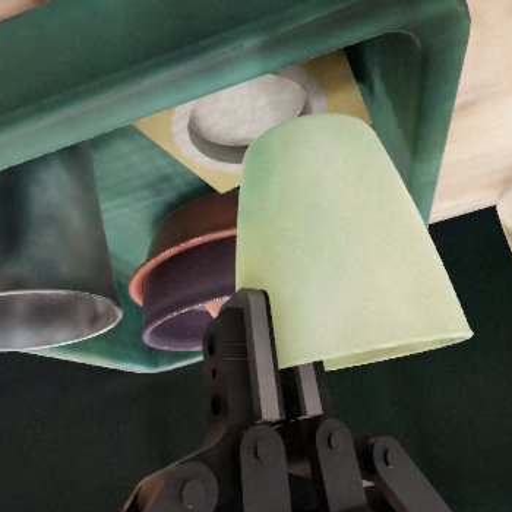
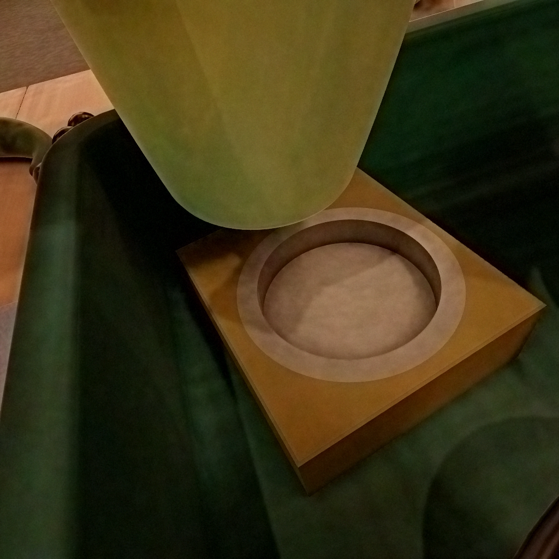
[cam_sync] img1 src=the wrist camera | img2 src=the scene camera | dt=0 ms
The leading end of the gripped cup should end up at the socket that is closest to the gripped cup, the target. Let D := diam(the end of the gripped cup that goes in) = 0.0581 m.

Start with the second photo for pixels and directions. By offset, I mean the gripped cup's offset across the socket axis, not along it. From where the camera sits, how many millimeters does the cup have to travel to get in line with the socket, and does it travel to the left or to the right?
21.2 mm, to the right
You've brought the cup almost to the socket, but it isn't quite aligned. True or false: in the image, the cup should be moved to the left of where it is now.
False
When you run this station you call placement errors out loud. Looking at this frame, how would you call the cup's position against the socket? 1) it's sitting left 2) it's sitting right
1
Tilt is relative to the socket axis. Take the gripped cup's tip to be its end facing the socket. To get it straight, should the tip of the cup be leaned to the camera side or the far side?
Lean it 3° to the camera side.
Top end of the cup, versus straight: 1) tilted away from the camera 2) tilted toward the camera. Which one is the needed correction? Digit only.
1
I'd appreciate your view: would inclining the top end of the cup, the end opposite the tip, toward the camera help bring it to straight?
No
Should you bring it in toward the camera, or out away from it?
In toward the camera
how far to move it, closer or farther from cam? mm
closer, 16.1 mm
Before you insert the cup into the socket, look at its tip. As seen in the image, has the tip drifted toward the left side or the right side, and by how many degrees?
The left side, 5 degrees
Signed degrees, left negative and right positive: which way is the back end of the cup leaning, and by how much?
+5°
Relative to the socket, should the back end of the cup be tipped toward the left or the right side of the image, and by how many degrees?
Toward the left side, 5 degrees
